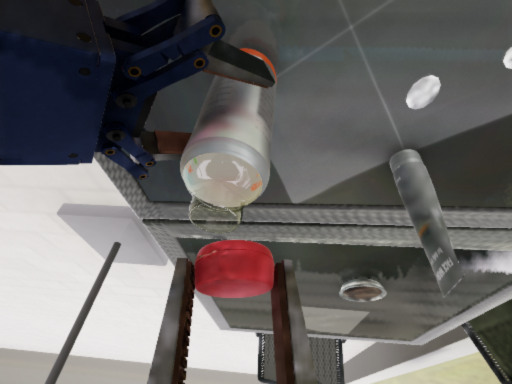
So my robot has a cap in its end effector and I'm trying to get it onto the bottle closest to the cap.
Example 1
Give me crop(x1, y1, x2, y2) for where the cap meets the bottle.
crop(150, 150, 340, 340)
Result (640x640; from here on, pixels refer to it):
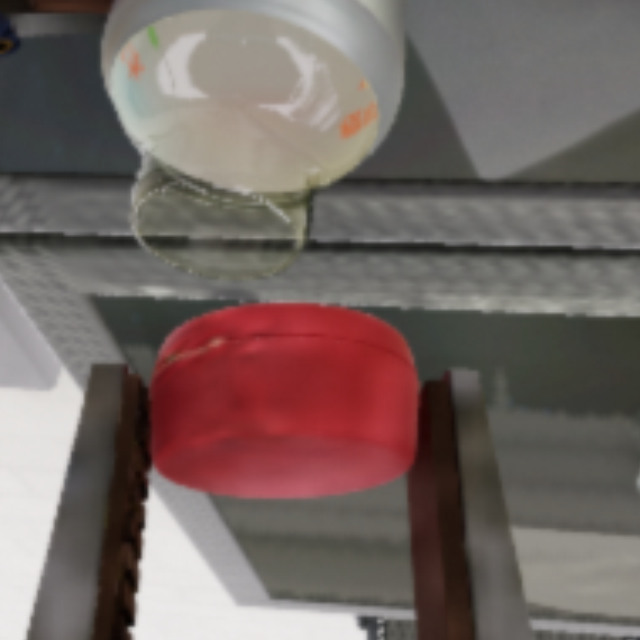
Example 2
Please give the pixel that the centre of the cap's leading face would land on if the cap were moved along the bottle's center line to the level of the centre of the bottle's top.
[304, 233]
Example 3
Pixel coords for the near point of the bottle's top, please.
[222, 184]
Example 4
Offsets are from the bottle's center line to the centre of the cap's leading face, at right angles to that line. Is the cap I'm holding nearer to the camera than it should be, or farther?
It's nearer than it should be.
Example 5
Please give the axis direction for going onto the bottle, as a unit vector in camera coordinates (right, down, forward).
[0.09, -0.76, 0.64]
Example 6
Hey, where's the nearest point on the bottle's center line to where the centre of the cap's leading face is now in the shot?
[190, 348]
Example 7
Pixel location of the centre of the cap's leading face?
[286, 349]
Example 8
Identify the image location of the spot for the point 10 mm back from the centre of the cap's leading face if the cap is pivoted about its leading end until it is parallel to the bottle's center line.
[276, 412]
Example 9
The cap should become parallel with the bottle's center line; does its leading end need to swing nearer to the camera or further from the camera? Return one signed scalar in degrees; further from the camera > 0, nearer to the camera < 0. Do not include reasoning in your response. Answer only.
4
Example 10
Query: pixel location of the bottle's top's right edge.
[302, 250]
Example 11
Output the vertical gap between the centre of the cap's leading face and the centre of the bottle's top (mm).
21.3
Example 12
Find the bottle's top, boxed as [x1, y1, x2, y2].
[130, 181, 301, 281]
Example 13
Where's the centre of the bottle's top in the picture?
[216, 235]
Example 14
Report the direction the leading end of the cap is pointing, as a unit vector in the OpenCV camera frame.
[-0.03, -0.82, 0.57]
